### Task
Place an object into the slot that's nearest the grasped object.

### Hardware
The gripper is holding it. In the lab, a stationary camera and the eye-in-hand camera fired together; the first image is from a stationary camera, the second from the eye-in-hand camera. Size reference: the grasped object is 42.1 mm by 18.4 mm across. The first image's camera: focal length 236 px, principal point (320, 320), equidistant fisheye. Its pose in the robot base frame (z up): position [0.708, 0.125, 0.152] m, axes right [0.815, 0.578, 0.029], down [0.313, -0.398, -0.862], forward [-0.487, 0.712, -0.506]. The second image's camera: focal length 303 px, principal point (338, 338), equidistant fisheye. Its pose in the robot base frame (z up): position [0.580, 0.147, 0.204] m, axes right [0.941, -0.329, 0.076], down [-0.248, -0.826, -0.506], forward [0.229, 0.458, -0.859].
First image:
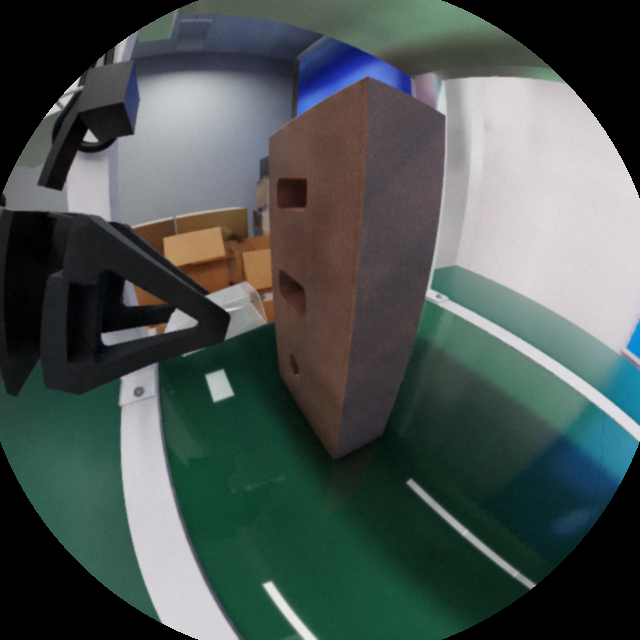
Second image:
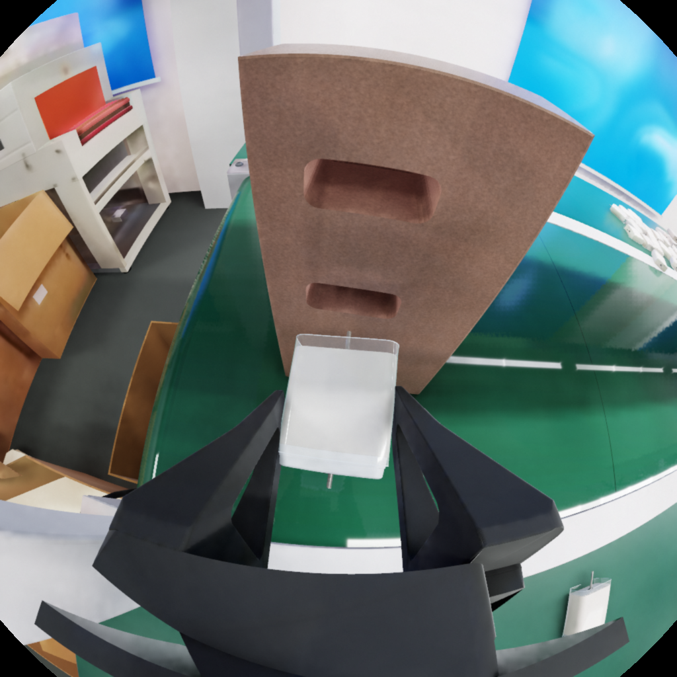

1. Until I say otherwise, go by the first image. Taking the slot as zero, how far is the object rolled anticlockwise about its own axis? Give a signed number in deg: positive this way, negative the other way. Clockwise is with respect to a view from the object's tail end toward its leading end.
10
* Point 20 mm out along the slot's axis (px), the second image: (347, 339)
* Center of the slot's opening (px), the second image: (352, 301)
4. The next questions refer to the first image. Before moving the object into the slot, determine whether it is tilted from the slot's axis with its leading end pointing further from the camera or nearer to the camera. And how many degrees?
Nearer, 3°
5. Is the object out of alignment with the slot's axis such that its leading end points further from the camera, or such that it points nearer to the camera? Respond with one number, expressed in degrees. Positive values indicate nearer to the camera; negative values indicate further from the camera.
3
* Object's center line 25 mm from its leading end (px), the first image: (224, 311)
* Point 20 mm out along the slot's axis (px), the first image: (258, 297)
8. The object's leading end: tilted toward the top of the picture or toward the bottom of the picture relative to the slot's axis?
Up
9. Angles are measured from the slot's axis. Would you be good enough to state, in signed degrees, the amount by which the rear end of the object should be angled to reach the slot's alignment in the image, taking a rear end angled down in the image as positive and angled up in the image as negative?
-8°
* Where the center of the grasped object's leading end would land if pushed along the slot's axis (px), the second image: (353, 301)
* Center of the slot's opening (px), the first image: (290, 291)
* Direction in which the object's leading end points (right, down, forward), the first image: [0.87, -0.35, 0.34]
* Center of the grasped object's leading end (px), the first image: (265, 296)
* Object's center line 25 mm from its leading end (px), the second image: (341, 389)
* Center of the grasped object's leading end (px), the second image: (349, 331)
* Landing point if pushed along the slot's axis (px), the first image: (291, 291)
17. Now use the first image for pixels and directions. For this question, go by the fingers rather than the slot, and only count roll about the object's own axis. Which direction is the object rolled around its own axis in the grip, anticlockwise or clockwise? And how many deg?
Anticlockwise, 7°
